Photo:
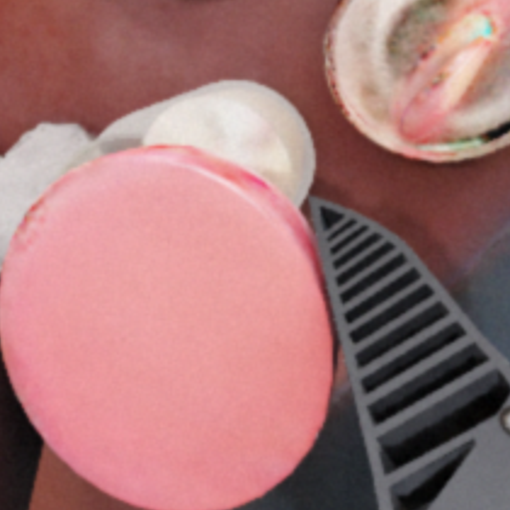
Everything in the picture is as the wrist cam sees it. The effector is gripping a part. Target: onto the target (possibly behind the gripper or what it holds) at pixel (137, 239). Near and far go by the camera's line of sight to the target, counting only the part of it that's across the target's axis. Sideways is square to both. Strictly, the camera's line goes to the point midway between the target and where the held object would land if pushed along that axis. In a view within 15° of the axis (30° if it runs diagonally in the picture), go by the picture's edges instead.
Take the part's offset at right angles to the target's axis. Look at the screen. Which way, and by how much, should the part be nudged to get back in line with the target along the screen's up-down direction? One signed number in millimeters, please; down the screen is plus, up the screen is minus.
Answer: -18.1 mm
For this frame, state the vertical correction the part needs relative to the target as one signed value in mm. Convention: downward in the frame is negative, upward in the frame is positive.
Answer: +18.1 mm
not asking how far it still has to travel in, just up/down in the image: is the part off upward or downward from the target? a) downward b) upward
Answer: a
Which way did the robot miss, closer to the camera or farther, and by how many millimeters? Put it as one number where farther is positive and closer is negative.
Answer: -18.4 mm
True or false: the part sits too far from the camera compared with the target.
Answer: False
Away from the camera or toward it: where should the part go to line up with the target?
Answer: Away from it
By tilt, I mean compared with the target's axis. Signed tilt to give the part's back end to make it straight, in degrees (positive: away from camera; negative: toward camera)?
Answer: +8°
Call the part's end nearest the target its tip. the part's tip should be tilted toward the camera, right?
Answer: yes
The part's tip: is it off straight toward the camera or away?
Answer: Away, by 8°.
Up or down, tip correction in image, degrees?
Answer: Up 3°
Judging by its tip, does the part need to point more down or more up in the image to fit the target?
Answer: up
